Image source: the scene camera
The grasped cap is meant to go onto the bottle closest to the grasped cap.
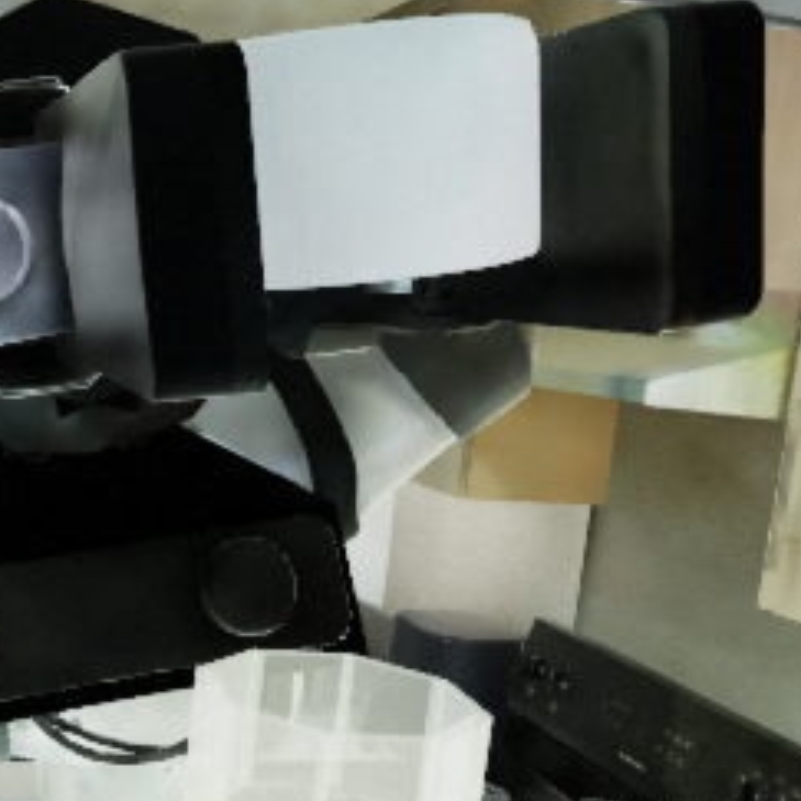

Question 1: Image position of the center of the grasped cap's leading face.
(339, 264)
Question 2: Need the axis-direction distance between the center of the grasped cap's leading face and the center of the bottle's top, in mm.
35.9
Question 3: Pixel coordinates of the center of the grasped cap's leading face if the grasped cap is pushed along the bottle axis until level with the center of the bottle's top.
(291, 693)
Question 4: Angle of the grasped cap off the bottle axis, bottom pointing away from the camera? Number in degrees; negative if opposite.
8
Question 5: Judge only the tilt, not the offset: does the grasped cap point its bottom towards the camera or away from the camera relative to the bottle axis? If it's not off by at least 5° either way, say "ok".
Away
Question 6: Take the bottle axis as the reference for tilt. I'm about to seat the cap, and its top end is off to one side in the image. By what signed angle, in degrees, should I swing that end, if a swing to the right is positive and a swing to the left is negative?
9°
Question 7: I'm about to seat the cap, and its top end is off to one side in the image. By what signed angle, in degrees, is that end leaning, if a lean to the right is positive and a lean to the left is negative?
-9°
